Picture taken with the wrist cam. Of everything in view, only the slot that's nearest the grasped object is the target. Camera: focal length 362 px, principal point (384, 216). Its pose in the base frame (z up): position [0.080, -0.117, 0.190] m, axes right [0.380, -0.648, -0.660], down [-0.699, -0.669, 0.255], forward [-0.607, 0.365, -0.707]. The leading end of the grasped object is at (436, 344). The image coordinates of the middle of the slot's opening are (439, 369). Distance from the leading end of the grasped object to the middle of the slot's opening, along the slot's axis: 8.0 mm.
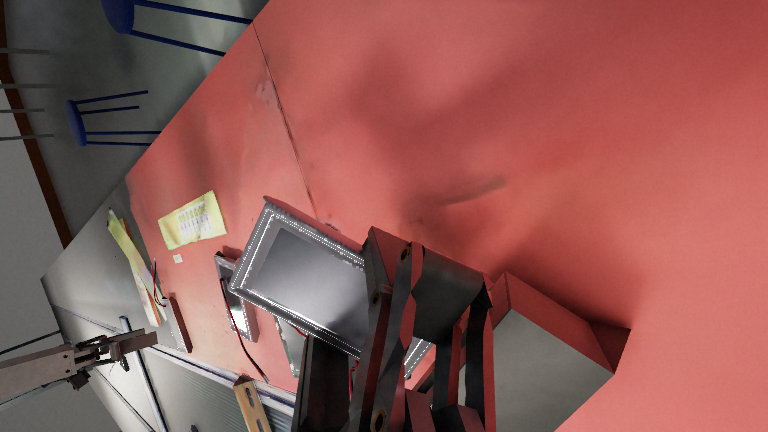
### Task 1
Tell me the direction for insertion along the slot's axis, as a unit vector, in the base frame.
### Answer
[0.00, -0.94, -0.35]
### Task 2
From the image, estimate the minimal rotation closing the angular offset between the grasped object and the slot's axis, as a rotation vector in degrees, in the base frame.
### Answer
[-9, -1, 3]
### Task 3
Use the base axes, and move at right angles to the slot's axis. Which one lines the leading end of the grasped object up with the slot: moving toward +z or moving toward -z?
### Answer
+z
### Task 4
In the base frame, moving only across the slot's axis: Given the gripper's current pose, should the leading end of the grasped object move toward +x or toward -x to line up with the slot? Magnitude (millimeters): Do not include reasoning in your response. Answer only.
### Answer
-x, 5.9 mm
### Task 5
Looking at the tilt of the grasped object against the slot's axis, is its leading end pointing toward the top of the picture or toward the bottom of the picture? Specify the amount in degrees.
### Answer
Up, 5.0°
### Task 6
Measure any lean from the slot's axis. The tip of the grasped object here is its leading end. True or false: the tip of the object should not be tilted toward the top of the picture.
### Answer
True
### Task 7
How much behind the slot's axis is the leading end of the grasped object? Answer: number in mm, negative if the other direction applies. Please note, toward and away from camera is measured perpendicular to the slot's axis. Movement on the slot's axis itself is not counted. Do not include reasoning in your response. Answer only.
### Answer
0.4
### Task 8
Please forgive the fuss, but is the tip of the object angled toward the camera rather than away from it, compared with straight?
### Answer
No
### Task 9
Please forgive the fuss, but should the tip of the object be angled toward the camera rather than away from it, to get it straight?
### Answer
Yes
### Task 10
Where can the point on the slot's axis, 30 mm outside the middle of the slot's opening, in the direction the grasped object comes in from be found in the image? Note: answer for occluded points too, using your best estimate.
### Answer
(392, 337)
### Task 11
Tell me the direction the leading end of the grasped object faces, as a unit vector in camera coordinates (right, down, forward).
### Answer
[0.87, 0.49, 0.06]
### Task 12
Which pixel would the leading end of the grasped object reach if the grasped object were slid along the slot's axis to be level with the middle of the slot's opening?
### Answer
(448, 352)
